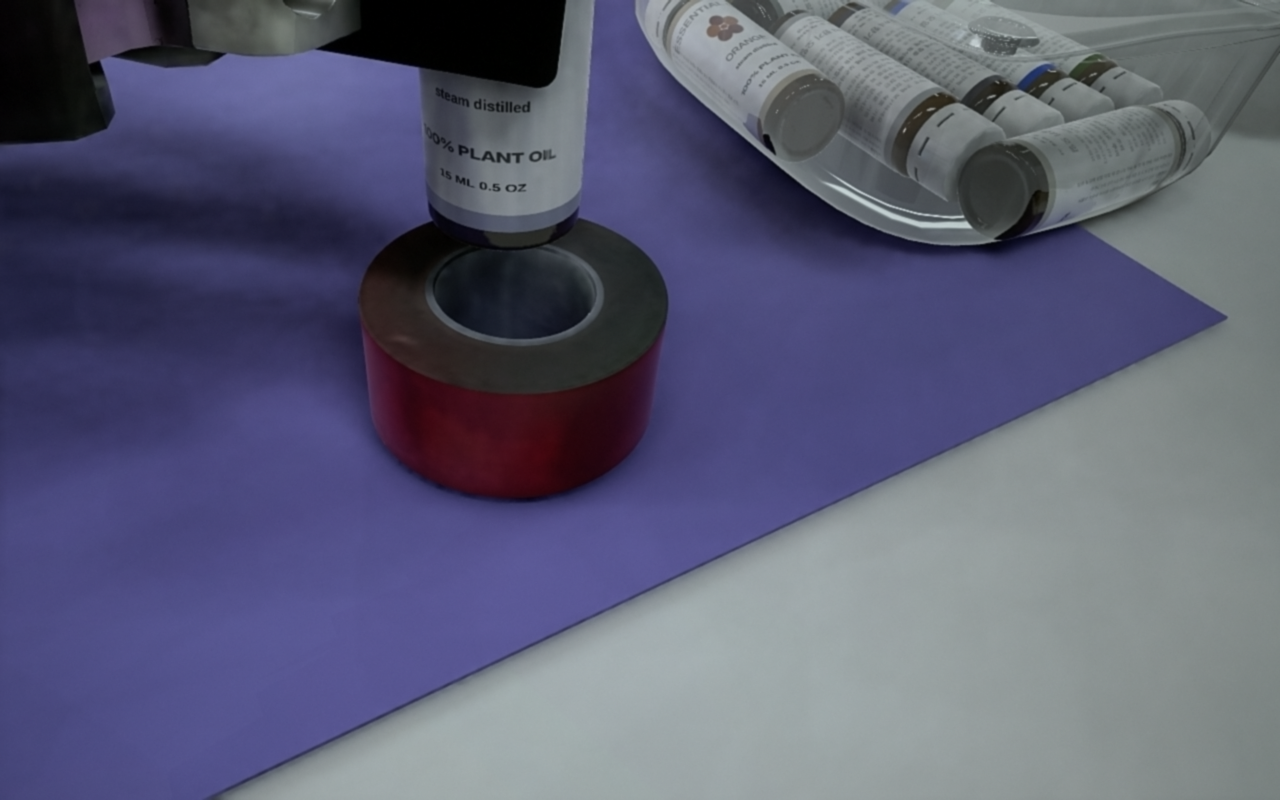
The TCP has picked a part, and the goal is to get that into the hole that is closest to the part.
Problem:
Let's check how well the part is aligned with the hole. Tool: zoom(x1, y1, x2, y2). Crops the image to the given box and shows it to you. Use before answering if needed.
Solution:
zoom(350, 30, 700, 380)
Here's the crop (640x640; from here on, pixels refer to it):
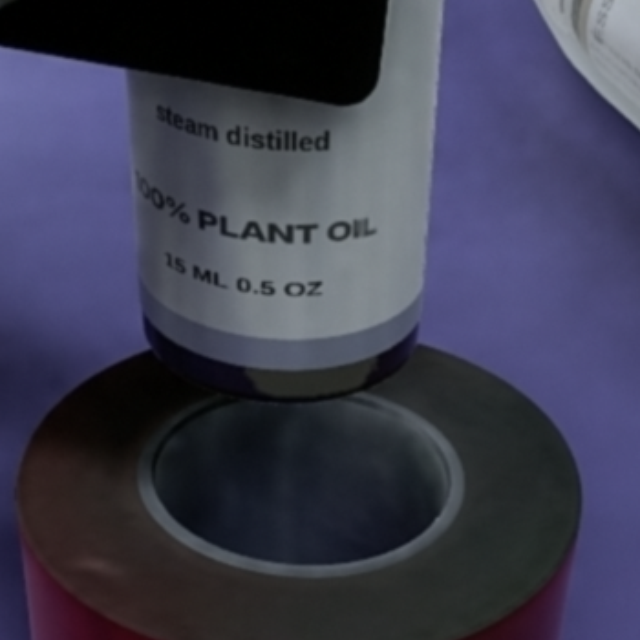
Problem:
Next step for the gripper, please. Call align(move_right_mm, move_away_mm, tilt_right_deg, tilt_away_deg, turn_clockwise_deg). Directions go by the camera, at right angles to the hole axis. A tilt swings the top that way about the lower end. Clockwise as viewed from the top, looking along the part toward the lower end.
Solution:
align(1.7, 0.0, 0, -1, 0)
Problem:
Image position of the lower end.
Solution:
(282, 336)
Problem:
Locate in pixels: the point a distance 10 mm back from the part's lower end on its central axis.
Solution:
(282, 229)
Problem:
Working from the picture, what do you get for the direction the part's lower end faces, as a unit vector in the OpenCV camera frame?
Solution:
[-0.11, 0.73, 0.67]
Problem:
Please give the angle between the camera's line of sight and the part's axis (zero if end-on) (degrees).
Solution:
59
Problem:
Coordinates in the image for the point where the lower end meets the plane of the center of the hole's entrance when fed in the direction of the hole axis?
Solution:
(282, 473)
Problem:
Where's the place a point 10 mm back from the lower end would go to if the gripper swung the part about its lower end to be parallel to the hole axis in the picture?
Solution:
(282, 230)
